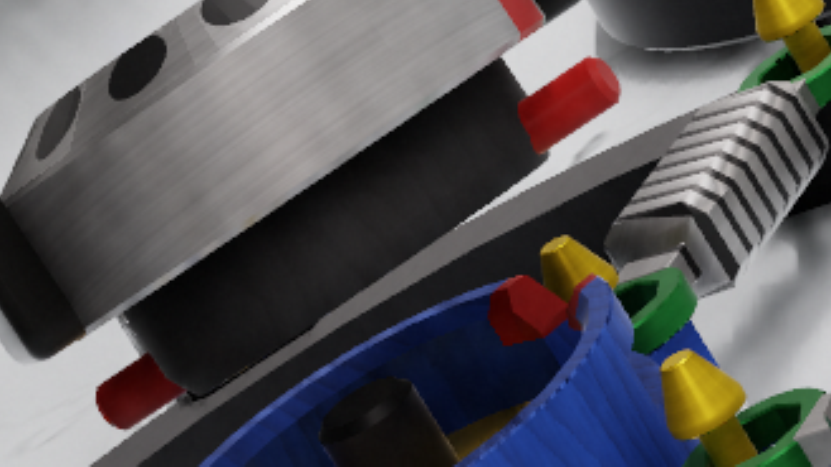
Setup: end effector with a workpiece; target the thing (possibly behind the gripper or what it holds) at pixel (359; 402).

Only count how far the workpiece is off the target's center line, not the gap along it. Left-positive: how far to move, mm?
8.7 mm
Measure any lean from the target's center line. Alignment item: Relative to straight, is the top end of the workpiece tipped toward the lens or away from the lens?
The top end is tipped 15° away from the lens.
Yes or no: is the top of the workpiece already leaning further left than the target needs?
yes
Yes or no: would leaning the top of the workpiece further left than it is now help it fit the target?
no
